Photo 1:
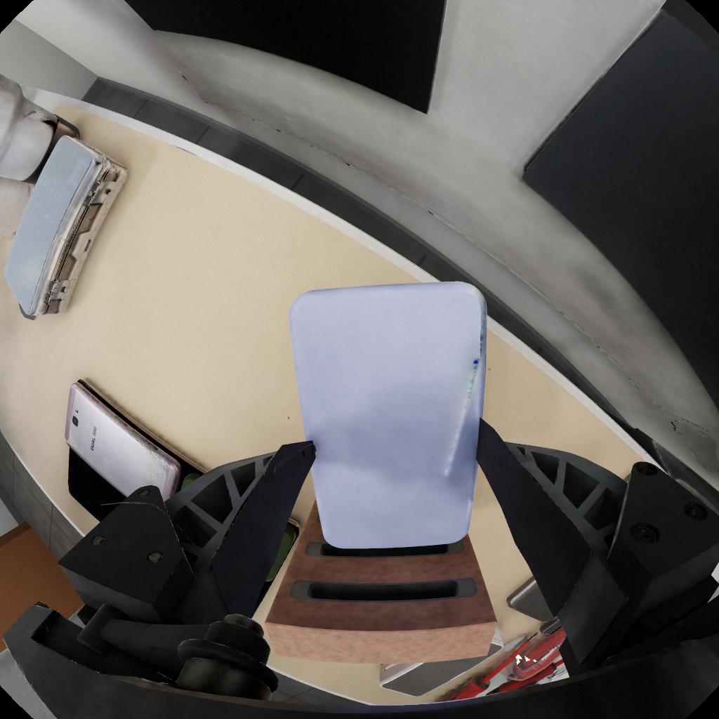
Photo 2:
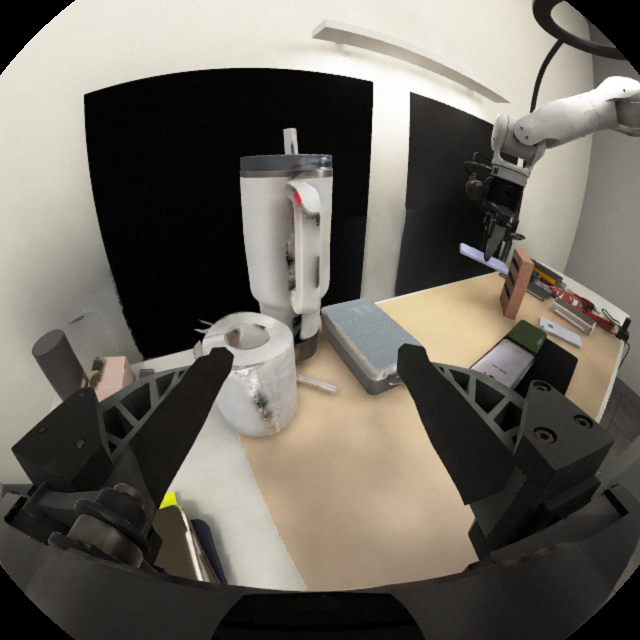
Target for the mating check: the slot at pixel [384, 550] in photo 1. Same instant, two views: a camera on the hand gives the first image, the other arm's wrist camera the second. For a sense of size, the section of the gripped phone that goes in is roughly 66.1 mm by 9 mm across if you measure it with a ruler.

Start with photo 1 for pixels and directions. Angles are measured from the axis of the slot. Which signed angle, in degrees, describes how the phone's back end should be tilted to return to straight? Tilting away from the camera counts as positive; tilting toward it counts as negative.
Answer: +10°
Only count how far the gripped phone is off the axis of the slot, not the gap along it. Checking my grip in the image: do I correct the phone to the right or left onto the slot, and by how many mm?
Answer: Left, 5.9 mm
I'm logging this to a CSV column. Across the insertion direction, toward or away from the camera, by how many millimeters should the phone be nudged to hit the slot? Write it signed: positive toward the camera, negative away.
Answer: -12.8
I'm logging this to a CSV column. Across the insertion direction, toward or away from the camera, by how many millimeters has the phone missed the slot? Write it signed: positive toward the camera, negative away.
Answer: 12.8
